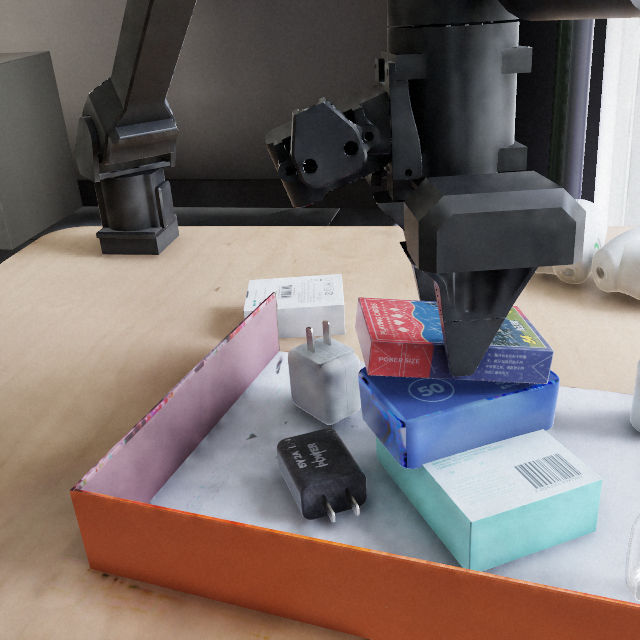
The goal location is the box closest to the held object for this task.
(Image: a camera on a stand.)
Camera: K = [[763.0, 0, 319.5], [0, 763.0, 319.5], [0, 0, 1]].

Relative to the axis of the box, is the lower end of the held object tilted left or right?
left
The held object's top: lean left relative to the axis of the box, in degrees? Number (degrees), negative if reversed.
-8
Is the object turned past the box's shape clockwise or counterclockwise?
clockwise
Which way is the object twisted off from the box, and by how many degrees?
Clockwise, 17°
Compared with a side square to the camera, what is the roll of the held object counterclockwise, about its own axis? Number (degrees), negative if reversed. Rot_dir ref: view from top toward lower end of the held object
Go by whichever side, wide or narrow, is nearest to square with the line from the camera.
+16
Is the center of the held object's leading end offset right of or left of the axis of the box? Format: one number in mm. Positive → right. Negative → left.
-5.8
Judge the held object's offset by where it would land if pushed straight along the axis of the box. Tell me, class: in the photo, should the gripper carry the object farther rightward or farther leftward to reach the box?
It should carry it farther rightward.
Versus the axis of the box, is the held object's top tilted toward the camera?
no
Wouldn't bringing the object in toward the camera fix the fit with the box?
Yes
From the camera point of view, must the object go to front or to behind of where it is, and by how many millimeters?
To front, 5.1 mm
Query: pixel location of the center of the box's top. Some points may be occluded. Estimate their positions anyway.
(456, 373)
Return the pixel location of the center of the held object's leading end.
(445, 354)
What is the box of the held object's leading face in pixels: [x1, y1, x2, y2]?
[354, 327, 547, 384]
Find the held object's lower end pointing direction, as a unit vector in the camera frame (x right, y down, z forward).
[-0.08, 0.93, 0.37]
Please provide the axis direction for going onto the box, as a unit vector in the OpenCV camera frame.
[0.06, 0.90, 0.43]
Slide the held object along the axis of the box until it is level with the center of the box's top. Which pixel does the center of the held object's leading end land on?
(445, 368)
